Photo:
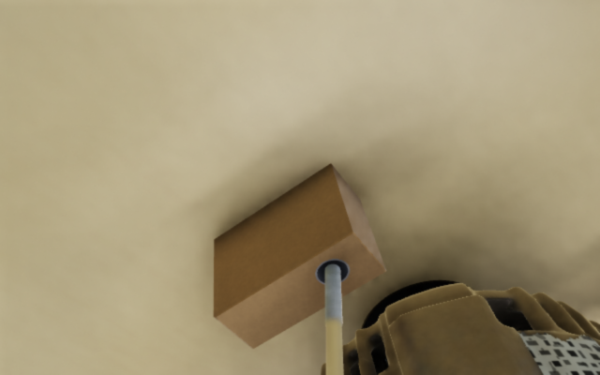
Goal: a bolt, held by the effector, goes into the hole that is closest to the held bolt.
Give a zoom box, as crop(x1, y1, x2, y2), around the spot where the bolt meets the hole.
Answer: crop(260, 190, 400, 330)
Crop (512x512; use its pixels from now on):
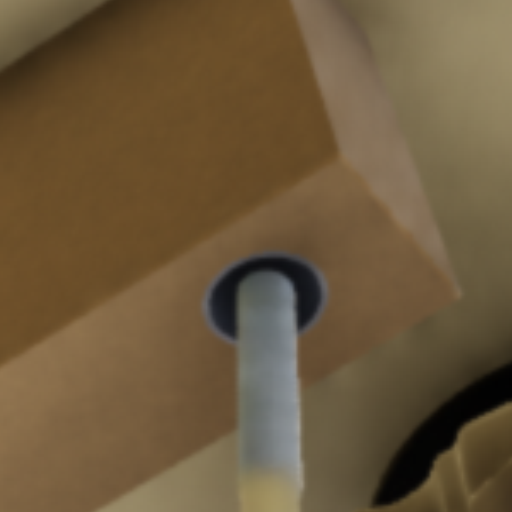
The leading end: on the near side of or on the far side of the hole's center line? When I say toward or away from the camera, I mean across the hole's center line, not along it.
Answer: near side
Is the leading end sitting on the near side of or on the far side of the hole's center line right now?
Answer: near side
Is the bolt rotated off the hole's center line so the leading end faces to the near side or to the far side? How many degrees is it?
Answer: far side, 6 degrees
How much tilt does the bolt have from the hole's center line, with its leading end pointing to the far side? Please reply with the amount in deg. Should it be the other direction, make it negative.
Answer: +6
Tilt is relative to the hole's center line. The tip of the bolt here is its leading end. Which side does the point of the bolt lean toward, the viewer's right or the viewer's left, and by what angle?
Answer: The viewer's right, 8°
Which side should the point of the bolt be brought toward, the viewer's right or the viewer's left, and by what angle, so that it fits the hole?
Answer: The viewer's left, 8°
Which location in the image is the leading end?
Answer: [265, 288]
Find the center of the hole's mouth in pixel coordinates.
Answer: [265, 300]
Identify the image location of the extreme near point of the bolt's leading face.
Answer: [260, 265]
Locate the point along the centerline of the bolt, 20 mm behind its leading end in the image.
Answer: [269, 452]
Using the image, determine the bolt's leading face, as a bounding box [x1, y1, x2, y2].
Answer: [237, 265, 293, 310]
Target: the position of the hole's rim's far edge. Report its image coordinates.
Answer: [275, 341]
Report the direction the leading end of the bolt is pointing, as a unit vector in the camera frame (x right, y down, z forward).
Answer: [0.04, -0.49, 0.87]
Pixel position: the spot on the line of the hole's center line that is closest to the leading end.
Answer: [267, 306]
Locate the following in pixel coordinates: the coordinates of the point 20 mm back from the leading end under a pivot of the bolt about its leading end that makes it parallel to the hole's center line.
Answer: [309, 463]
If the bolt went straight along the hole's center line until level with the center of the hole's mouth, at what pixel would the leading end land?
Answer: [264, 281]
